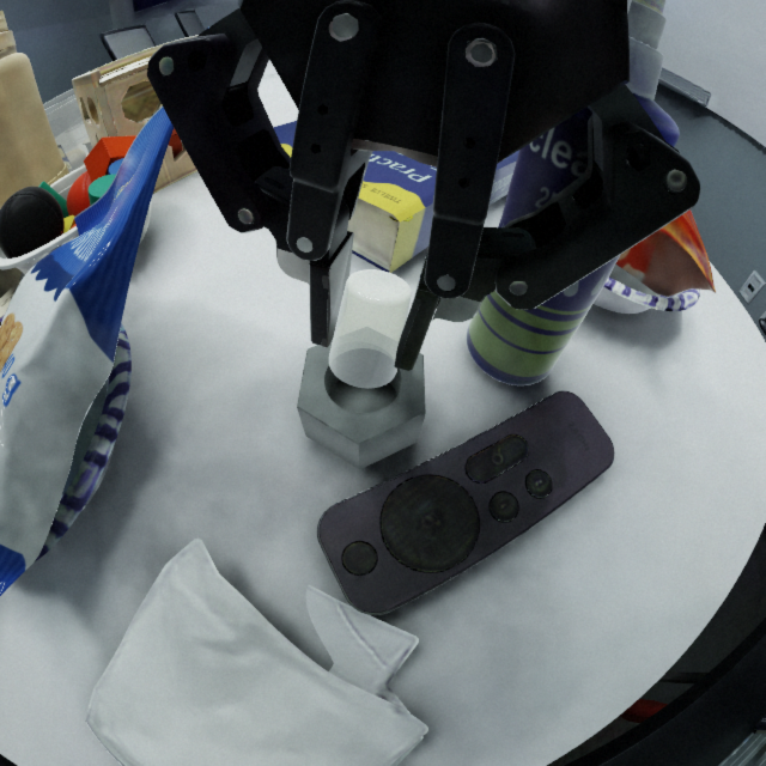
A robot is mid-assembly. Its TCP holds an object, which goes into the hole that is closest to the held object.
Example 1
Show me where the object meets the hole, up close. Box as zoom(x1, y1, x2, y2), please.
zoom(240, 220, 470, 450)
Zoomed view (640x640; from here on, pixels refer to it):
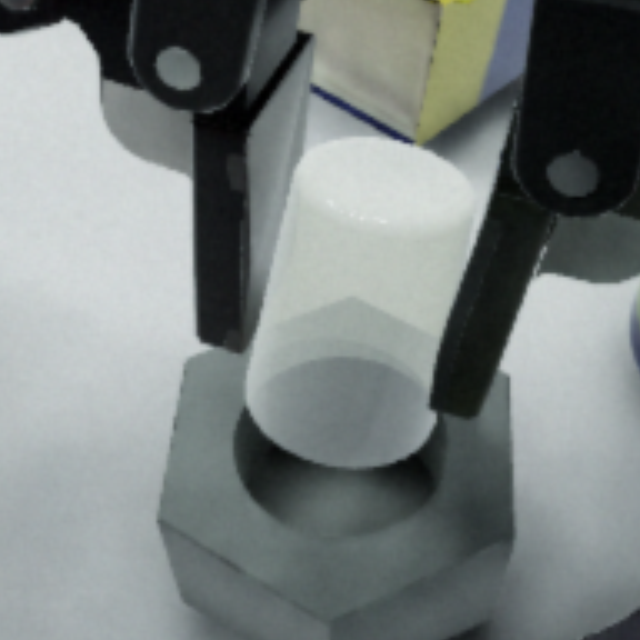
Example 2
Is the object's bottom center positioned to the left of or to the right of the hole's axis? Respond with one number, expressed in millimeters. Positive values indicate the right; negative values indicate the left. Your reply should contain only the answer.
0
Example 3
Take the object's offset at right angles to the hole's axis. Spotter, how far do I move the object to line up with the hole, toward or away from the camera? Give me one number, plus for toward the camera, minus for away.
+3 mm
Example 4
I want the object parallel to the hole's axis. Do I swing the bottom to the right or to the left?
Right
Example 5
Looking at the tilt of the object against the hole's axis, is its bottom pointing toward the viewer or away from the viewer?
Toward
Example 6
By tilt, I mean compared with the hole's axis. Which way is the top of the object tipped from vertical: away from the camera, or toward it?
away
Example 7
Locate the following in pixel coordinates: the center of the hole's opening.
(341,441)
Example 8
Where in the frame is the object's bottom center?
(341,399)
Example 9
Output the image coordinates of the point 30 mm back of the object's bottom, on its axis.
(379,216)
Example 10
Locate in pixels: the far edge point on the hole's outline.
(341,356)
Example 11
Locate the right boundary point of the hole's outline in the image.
(449,441)
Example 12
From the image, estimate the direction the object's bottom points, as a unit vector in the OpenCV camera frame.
[-0.19, 0.70, 0.69]
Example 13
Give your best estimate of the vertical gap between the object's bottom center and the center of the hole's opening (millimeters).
6 mm
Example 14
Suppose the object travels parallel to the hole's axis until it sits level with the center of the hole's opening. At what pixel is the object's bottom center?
(341,424)
